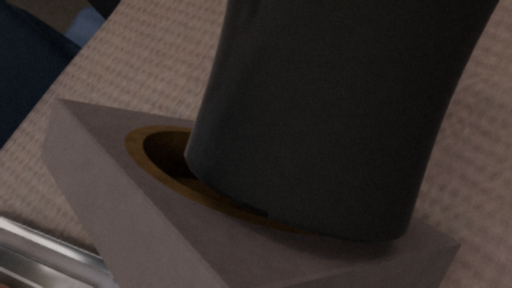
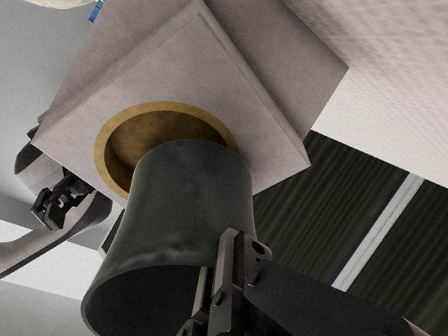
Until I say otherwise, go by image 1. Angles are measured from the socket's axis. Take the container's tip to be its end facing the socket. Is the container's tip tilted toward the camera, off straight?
Yes.
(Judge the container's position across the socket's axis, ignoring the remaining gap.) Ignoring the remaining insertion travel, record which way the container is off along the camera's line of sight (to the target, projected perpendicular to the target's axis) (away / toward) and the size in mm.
Toward, 13.1 mm
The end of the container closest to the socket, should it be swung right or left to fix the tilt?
It should be swung left.
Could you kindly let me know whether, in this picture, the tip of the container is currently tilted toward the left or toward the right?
The tip is tilted toward the right.
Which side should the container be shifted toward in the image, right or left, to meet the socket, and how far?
Left, 19.1 mm
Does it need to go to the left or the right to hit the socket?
left
